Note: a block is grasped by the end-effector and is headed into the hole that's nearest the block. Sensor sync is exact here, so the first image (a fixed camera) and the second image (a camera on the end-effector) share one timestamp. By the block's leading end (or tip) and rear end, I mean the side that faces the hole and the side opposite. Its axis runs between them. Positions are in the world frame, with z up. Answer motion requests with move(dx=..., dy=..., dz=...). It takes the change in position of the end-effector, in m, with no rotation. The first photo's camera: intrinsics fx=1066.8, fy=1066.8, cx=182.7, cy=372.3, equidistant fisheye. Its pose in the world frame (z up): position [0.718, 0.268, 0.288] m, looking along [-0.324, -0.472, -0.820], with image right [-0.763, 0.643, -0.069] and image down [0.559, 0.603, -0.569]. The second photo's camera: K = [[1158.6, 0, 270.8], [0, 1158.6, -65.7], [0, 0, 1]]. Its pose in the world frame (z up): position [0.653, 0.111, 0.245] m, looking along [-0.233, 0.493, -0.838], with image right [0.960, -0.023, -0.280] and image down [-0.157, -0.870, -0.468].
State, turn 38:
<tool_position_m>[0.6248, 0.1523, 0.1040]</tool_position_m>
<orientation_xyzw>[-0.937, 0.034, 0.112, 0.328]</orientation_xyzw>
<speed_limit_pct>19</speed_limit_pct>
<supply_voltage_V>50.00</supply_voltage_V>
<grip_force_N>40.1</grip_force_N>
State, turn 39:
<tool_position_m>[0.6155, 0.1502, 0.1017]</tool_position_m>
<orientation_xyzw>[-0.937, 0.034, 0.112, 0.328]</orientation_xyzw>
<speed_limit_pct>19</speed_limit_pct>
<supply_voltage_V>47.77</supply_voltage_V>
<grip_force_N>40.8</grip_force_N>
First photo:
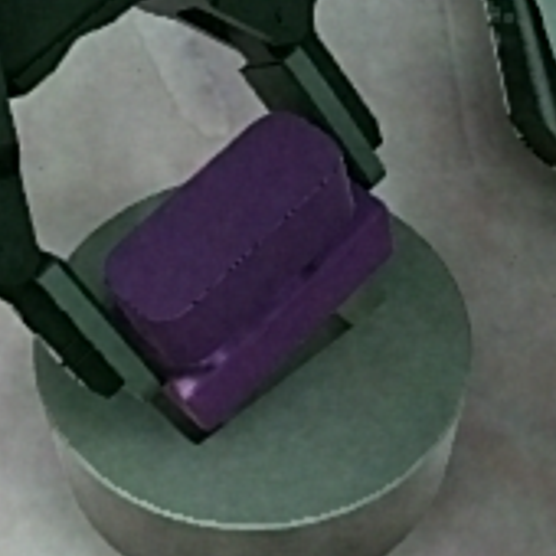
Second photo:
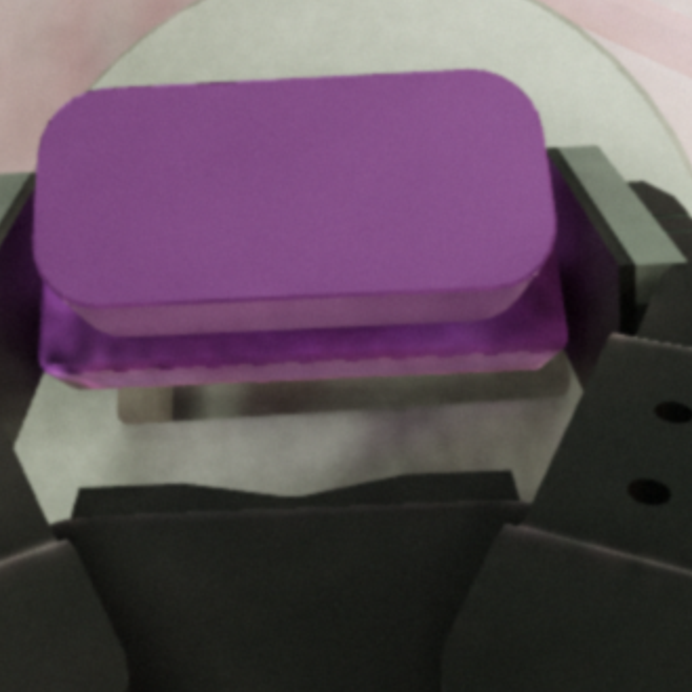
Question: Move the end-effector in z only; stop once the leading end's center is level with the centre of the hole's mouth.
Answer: move(dx=0.0000, dy=0.0000, dz=-0.0116)

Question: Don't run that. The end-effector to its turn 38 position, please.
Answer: move(dx=0.0093, dy=0.0021, dz=0.0023)

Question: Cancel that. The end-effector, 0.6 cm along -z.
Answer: move(dx=0.0000, dy=0.0000, dz=-0.0060)
